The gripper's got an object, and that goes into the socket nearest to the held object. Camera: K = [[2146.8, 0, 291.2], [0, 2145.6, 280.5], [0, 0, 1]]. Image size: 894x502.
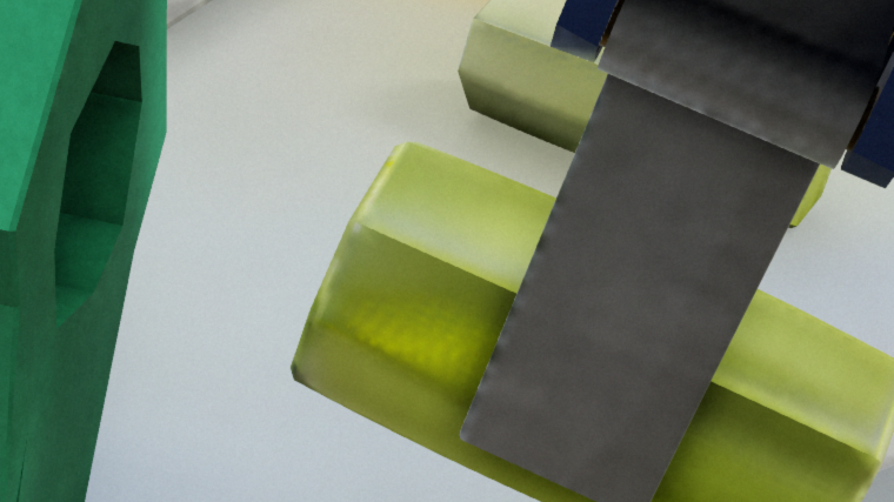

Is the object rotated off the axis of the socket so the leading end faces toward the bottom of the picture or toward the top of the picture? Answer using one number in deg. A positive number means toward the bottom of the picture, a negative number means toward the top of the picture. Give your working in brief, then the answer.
Leading end at [351, 247]
50 mm back along its center line: [742, 436]
If it were straight, that would be at [777, 336]
The difference has a component of 105.1 px toward the bottom of the picture
At about 8.75 px/mm, that's 105.1 / 8.75 = 12.0 mm
Its tail end leans asin(12.0 / 50) = 14° that way, so its leading end points toward the top of the picture
Final answer: -14

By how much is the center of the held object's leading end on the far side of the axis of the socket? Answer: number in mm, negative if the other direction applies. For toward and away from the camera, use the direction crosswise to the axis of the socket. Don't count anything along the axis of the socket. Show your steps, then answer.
Leading end at [351, 247], socket at [100, 175]
Gap along the axis ≈ 31.1 mm
Pushed straight in, it lands at [99, 195]
Its miss has a component of 3.0 px further from the camera
Scale that way ≈ 2.04 px/mm
Offset = 3.0 / 2.04 = 1.5 mm
Final answer: 1.5

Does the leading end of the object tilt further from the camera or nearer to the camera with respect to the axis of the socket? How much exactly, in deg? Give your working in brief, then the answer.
If it were straight, the object would be seen about 83° from end-on
It's seen about 83° from end-on
Its tail end leans 83 - 83 = 0°
Final answer: 0°

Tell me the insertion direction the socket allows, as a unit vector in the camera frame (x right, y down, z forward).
[-0.97, -0.20, 0.15]

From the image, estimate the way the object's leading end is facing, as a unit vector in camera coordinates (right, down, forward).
[-0.89, -0.43, 0.13]
